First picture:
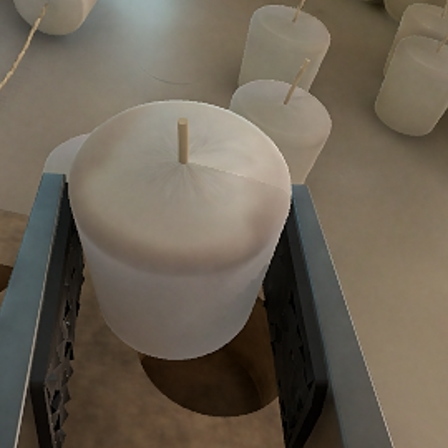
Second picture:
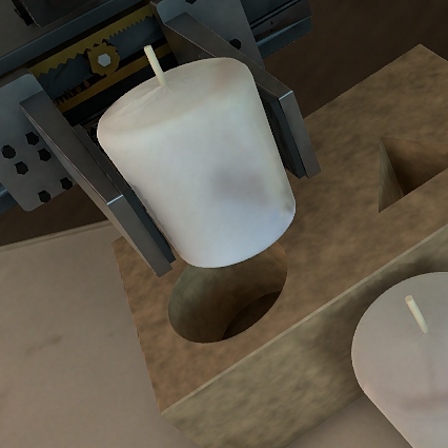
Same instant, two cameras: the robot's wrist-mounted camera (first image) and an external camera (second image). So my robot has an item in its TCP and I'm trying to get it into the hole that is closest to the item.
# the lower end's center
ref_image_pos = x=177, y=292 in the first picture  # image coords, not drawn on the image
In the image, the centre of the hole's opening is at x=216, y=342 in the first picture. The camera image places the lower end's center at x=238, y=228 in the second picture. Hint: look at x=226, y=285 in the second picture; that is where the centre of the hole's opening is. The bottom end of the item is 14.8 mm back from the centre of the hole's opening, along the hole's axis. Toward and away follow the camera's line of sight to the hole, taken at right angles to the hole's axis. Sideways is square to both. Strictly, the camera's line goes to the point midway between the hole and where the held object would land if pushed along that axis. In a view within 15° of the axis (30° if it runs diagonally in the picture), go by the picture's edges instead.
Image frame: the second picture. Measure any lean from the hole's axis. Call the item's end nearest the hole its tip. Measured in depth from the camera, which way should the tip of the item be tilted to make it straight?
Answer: Away from the camera
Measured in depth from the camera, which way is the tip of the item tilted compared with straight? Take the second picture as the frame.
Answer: Toward the camera
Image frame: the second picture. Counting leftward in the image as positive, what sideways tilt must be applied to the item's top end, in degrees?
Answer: 8°
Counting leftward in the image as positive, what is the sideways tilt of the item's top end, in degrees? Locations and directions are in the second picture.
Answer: -8°
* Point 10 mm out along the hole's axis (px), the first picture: x=226, y=318
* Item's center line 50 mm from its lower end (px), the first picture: x=185, y=124
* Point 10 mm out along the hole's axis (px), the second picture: x=208, y=263
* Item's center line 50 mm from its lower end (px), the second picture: x=146, y=49
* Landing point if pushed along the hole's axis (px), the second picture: x=263, y=262
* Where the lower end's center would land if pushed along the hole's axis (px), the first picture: x=166, y=330
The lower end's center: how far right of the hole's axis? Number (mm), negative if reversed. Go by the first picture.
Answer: -12
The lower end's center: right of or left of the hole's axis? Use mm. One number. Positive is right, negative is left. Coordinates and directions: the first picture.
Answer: -12
